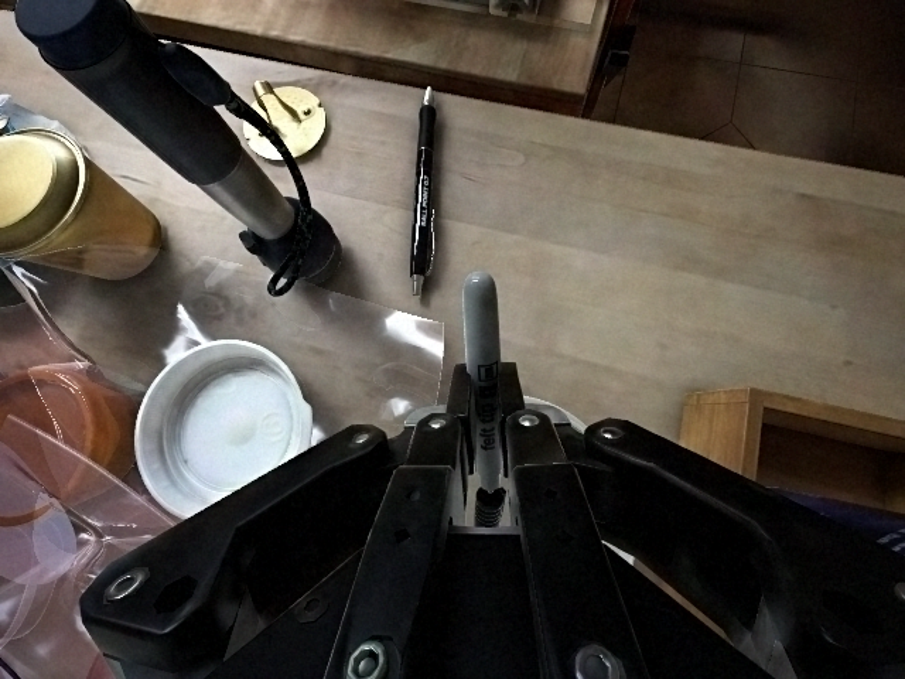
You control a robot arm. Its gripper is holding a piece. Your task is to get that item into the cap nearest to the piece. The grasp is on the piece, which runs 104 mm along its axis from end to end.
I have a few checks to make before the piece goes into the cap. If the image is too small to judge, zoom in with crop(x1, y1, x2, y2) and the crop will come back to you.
crop(400, 410, 550, 560)
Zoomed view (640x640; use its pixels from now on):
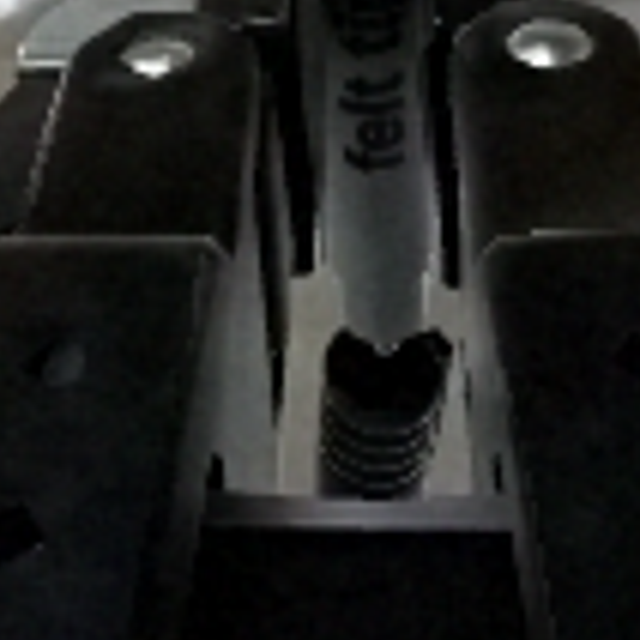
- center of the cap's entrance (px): [382, 365]
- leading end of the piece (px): [385, 347]
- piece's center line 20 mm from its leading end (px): [379, 222]
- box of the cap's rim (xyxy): [330, 320, 435, 412]
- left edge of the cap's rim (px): [330, 356]
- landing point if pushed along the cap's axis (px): [383, 364]
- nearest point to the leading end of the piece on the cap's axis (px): [384, 348]

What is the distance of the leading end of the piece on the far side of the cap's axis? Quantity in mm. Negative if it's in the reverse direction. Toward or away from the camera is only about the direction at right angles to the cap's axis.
0

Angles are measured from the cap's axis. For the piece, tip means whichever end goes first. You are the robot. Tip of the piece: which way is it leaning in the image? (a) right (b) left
a

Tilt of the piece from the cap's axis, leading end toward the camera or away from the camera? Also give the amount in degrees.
away, 2 degrees
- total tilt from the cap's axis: 6 degrees
